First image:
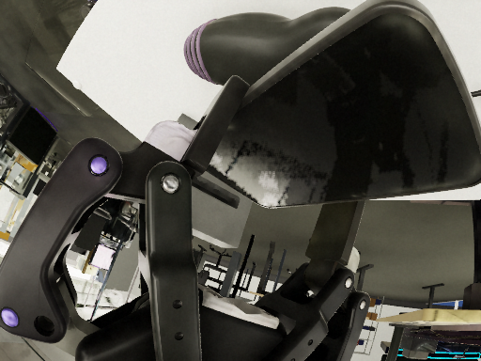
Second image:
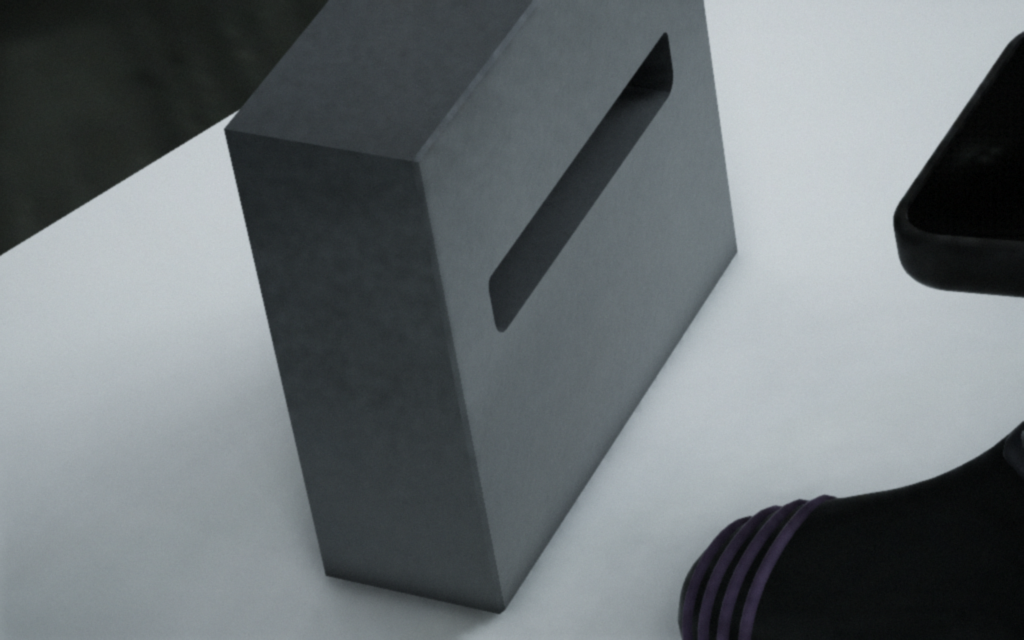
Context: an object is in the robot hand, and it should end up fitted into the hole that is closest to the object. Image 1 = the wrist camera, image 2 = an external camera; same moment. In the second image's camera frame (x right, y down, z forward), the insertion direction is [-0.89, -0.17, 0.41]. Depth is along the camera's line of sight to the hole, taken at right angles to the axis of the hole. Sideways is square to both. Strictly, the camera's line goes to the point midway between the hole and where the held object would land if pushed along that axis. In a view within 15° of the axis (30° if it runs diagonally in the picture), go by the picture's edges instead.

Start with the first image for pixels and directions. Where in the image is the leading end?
(227, 177)
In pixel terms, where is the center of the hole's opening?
(207, 186)
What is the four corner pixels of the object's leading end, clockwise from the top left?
(193, 146), (263, 193), (258, 206), (186, 158)
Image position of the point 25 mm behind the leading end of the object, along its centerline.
(247, 170)
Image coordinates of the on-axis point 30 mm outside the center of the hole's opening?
(223, 179)
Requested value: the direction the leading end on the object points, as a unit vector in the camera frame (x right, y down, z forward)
[-0.48, 0.13, 0.87]
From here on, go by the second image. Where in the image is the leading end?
(955, 145)
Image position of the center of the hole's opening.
(585, 180)
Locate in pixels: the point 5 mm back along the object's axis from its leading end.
(986, 148)
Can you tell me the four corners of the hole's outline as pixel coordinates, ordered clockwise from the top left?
(666, 28), (675, 87), (498, 341), (487, 281)
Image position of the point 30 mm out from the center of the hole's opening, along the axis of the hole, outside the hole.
(756, 209)
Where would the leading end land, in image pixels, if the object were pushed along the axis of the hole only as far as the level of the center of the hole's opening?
(599, 89)
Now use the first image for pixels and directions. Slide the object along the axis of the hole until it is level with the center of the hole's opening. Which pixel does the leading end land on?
(193, 193)
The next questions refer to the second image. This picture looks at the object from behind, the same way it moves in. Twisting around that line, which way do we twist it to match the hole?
Counterclockwise.
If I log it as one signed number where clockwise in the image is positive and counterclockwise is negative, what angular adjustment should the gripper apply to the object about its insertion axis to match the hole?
-4°
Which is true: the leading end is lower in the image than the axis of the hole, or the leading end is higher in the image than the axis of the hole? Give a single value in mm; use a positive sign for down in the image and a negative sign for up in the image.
-15
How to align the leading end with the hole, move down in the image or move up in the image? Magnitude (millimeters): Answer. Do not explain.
Down, 15 mm
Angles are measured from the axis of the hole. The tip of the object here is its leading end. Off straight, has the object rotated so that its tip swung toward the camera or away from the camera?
Away from the camera
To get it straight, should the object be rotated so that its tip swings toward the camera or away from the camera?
Toward the camera
